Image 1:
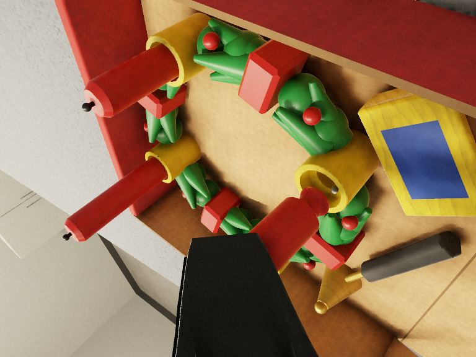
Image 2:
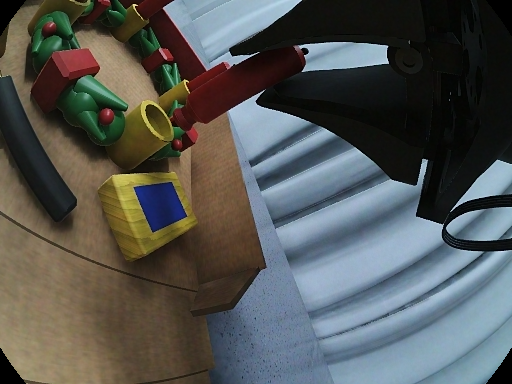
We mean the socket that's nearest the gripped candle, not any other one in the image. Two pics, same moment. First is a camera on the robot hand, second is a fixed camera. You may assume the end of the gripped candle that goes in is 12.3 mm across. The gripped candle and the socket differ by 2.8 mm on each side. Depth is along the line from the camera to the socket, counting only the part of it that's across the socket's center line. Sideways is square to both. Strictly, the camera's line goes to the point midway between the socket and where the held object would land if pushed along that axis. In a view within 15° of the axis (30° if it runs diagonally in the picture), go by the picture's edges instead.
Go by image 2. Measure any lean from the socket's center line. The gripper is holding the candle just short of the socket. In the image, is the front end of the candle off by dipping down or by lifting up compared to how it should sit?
down

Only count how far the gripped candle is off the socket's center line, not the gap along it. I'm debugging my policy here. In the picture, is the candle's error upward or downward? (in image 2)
Downward

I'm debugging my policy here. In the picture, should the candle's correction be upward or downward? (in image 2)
Upward

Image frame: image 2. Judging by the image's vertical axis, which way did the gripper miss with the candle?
Down

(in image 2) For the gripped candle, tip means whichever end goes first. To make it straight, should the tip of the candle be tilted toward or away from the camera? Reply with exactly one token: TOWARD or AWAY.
AWAY

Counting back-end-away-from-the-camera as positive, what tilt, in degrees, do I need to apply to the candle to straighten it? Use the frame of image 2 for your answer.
-3.2 degrees

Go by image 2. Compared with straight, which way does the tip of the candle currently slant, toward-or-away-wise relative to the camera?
Toward the camera
